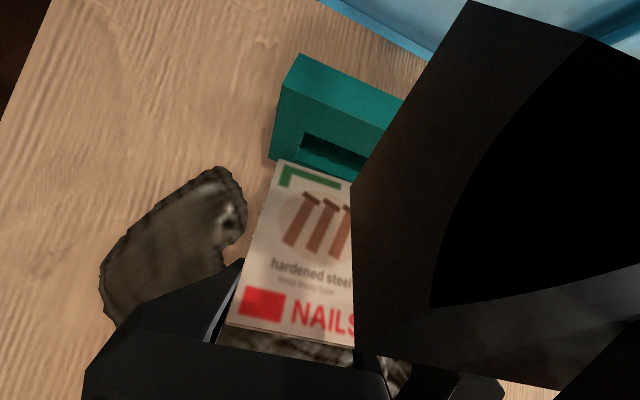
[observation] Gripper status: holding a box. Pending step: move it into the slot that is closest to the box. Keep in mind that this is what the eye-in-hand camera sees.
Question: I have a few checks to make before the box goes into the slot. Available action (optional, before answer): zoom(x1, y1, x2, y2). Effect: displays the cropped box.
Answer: zoom(180, 70, 490, 380)
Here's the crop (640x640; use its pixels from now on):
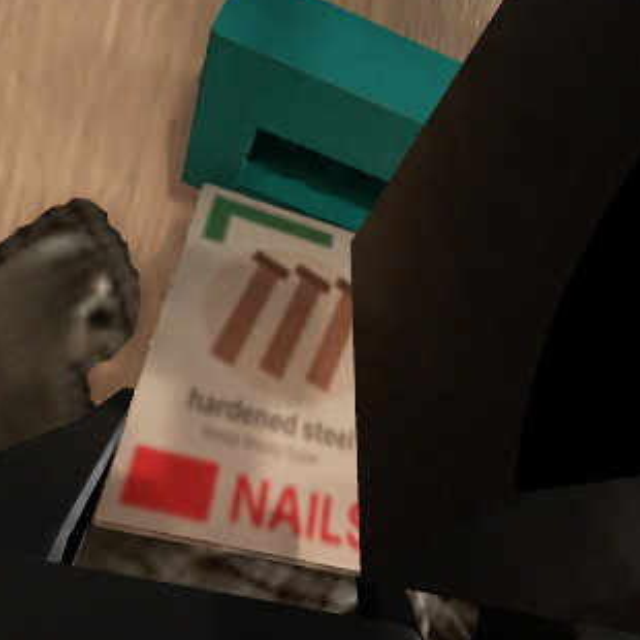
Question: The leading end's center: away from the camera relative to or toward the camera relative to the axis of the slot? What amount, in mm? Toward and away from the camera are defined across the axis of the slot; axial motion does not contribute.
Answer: 17 mm away
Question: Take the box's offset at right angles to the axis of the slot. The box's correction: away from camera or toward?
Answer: Toward the camera.
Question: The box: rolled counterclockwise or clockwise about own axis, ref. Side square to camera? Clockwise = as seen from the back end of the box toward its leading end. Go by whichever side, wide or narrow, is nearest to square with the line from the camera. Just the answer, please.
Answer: Clockwise
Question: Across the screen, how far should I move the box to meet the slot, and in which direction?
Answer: 13 mm to the right
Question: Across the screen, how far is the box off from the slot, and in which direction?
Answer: 13 mm to the left
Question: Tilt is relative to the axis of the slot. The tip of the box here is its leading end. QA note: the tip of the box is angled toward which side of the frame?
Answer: Left
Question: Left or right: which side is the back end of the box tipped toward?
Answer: Right
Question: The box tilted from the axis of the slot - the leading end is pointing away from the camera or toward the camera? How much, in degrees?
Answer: 1 degree toward
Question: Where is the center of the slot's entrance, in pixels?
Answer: [349, 199]
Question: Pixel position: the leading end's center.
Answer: [295, 236]
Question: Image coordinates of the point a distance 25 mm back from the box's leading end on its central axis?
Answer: [283, 303]
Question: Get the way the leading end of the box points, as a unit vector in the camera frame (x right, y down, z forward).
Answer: [0.15, -0.84, 0.52]
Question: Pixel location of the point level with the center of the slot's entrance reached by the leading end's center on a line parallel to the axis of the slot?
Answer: [300, 220]
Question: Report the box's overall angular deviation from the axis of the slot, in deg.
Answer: 5
